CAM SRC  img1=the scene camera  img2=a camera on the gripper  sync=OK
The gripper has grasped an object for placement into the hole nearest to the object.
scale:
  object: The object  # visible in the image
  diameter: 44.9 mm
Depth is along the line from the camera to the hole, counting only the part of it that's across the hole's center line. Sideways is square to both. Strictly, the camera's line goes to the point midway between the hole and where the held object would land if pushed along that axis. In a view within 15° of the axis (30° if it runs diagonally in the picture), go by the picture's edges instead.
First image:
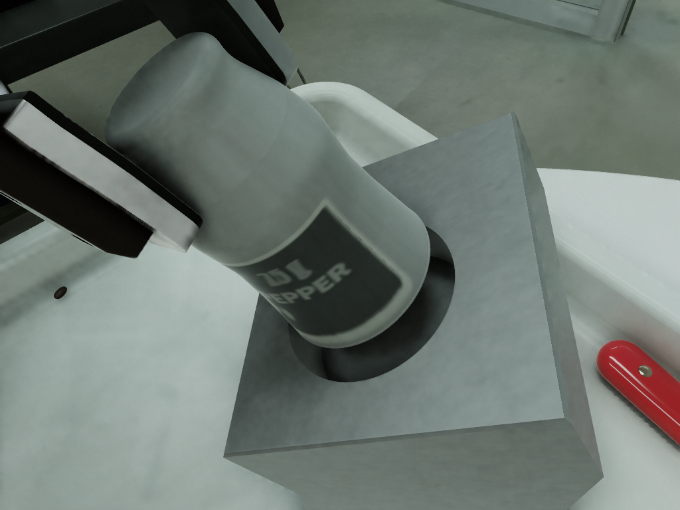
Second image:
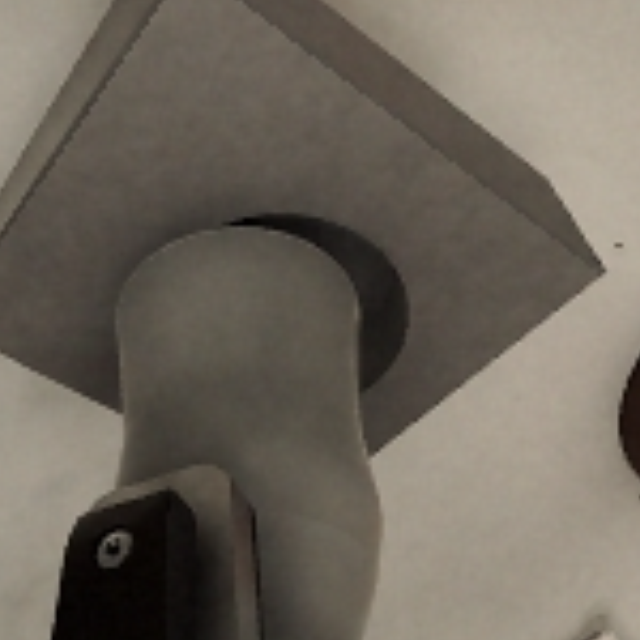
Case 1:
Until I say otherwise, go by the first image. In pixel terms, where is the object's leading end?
(353, 270)

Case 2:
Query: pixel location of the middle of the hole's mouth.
(365, 294)

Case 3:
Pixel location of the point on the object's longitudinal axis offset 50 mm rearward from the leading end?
(227, 152)

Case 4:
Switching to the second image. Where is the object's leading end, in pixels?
(237, 326)

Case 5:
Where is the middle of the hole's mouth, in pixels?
(276, 326)

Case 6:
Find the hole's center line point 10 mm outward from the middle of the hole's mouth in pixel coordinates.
(278, 361)

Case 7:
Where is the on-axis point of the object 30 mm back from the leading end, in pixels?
(242, 454)

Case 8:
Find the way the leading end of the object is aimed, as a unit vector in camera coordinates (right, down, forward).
[0.01, -0.66, 0.75]

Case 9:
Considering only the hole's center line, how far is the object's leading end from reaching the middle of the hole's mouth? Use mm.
2.3 mm

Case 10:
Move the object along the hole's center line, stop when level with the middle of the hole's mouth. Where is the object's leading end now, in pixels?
(237, 318)

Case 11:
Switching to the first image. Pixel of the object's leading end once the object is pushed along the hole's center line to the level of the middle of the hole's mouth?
(357, 274)

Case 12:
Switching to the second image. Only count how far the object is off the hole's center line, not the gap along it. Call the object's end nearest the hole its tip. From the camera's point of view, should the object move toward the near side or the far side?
Toward the far side.

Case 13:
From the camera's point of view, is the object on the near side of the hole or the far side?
The near side.

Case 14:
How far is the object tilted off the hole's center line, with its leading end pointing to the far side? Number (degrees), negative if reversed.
-4

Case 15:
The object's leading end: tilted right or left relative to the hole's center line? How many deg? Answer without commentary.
left, 1 degree

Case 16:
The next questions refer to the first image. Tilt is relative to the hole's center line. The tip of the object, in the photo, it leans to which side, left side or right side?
right

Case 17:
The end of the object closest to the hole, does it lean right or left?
It leans right.

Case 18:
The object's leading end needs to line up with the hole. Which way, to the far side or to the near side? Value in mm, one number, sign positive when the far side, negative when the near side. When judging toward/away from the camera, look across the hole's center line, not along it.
-7.4

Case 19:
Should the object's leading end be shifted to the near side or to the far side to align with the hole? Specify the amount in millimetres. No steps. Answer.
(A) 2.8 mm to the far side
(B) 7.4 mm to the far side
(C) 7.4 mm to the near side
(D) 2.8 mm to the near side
C
